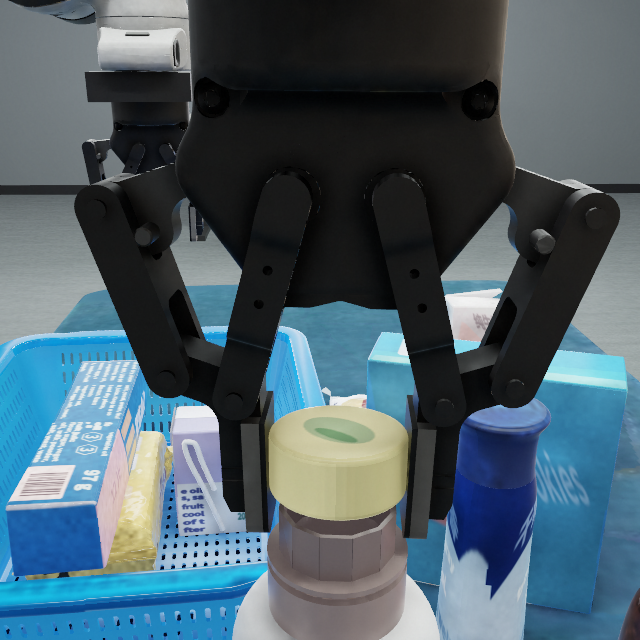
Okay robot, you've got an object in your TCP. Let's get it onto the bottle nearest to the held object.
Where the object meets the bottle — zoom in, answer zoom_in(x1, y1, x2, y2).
zoom_in(250, 340, 490, 580)
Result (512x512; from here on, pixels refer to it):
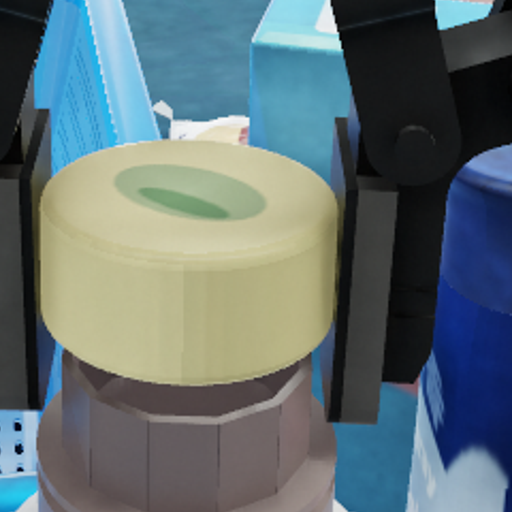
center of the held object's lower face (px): (186, 311)
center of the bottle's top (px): (186, 344)
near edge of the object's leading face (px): (185, 390)
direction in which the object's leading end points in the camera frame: [-0.01, 0.97, 0.26]
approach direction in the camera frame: [0.00, 0.94, 0.34]
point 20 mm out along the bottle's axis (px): (188, 215)
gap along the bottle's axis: 2.5 mm
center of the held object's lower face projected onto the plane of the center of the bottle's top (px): (186, 327)
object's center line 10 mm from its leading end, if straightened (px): (187, 248)

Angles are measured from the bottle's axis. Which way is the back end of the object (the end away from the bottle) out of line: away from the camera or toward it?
Away from the camera

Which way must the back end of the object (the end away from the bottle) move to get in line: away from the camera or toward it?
Toward it

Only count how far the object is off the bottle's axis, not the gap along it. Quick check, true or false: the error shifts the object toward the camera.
False

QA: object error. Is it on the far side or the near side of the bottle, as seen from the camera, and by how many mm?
Far side, 4.2 mm
